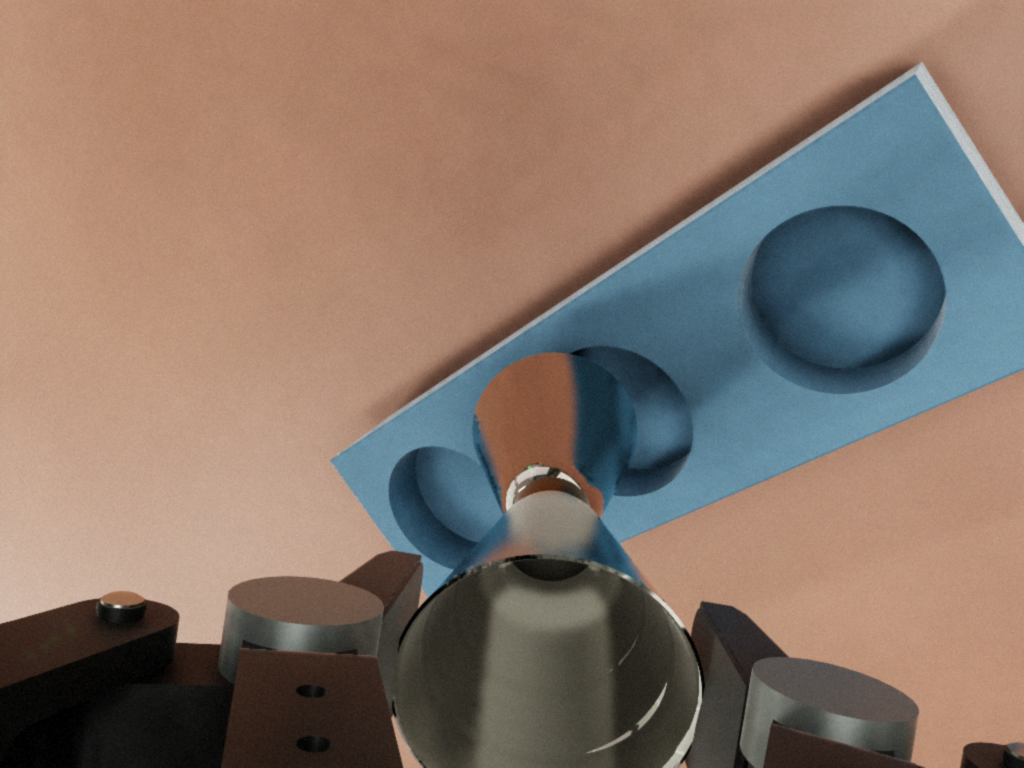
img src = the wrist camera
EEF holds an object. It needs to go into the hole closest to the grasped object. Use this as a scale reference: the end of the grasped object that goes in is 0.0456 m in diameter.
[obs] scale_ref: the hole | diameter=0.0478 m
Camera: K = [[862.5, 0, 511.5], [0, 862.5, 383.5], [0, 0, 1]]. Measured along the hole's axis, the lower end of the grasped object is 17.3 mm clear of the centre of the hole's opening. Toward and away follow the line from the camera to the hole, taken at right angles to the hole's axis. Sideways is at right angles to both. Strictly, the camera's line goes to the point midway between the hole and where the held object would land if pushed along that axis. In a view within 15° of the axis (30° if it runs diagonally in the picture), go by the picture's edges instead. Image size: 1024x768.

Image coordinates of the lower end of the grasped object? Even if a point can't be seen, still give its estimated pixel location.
x=554, y=431

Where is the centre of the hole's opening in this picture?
x=611, y=423

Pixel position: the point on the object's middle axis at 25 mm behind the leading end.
x=553, y=465

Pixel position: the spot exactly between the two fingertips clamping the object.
x=549, y=640

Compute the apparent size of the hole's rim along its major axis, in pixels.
165 px

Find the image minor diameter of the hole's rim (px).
139 px

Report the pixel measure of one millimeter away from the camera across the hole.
2.9

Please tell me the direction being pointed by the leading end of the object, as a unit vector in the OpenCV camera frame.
[0.06, -0.28, 0.96]

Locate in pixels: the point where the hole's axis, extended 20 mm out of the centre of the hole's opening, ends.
x=587, y=453

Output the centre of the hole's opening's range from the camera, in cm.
25.3 cm

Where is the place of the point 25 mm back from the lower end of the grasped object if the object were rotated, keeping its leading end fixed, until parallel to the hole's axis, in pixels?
x=516, y=472

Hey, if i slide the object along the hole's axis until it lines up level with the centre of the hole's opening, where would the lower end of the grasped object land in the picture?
x=577, y=407

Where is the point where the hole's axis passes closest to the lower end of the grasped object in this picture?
x=590, y=449

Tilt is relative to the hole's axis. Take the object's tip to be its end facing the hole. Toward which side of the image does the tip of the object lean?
Left

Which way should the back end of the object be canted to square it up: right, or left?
It should be canted left.

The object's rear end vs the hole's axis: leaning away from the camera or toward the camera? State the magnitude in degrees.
toward, 19°

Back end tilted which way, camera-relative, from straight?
Toward the camera.
